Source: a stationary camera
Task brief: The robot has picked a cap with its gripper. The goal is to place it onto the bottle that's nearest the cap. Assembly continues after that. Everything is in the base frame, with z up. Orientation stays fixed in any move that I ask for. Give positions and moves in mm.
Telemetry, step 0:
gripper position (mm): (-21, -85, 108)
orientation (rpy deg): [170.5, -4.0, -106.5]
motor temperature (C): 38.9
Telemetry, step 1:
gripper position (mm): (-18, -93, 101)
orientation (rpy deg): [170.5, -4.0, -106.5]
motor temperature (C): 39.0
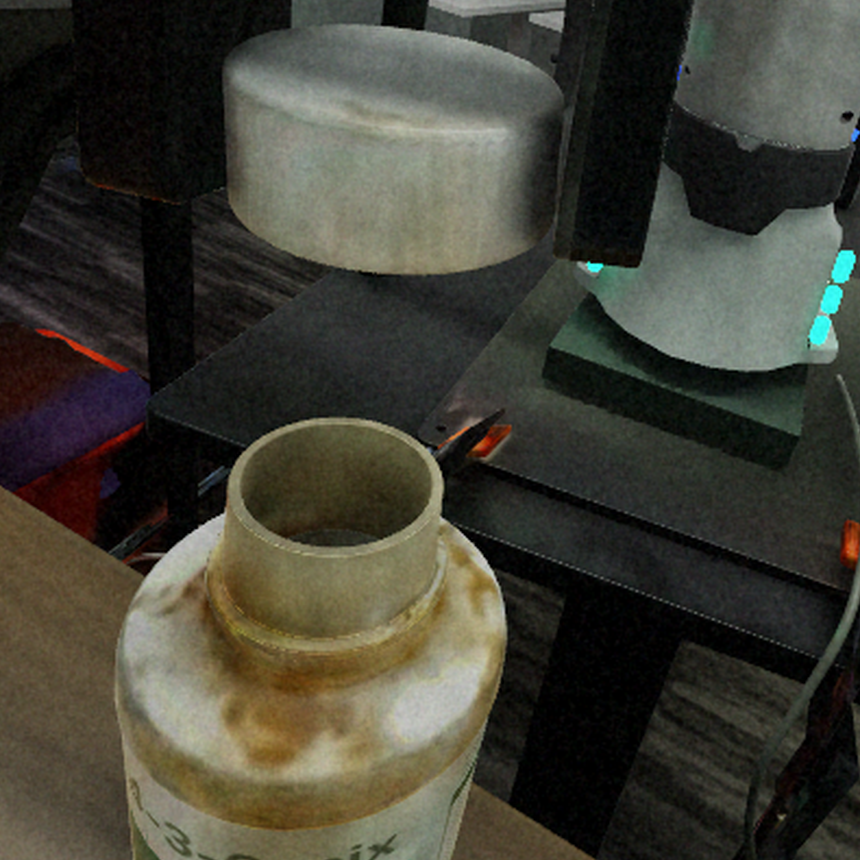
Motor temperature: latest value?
39.0 C

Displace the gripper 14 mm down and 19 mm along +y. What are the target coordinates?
(-18, -74, 87)

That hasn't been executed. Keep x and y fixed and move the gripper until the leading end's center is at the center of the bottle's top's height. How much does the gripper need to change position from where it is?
(0, 0, -32)
